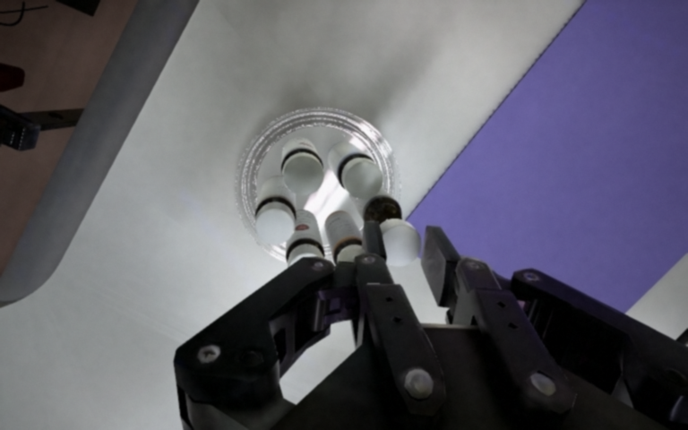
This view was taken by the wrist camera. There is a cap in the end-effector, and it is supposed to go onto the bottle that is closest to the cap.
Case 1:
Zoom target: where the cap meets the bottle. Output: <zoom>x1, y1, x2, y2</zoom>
<zoom>320, 170, 420, 270</zoom>
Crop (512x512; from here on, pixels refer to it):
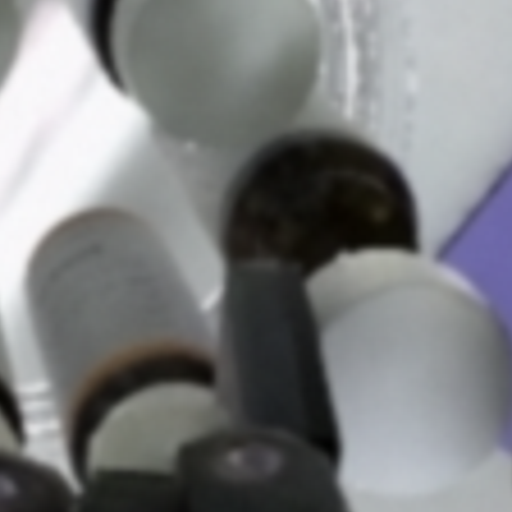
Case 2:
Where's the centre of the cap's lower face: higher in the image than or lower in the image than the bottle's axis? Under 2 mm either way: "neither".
neither
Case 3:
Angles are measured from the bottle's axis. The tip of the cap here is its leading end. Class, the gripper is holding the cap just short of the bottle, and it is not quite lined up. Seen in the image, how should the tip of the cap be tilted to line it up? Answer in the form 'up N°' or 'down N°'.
up 6°
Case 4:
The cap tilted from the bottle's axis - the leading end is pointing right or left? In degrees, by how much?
right, 3°
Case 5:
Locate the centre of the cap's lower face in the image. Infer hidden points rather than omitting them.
[376, 348]
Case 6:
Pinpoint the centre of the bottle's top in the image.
[343, 261]
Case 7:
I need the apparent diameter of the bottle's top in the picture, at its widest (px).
159 px
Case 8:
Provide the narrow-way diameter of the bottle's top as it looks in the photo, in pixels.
142 px
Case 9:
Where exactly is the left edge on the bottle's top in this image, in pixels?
[266, 265]
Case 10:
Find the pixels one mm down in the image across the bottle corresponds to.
8.2
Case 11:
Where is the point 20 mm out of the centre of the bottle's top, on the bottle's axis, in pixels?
[394, 325]
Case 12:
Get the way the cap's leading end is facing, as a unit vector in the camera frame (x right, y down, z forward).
[-0.10, -0.23, 0.97]
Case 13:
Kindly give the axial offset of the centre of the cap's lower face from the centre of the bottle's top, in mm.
27.0 mm
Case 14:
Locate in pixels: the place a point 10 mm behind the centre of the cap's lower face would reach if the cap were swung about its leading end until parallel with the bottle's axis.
[406, 388]
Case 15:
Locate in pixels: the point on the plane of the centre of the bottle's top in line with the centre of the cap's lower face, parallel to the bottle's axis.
[310, 258]
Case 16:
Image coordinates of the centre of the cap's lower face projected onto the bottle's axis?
[414, 351]
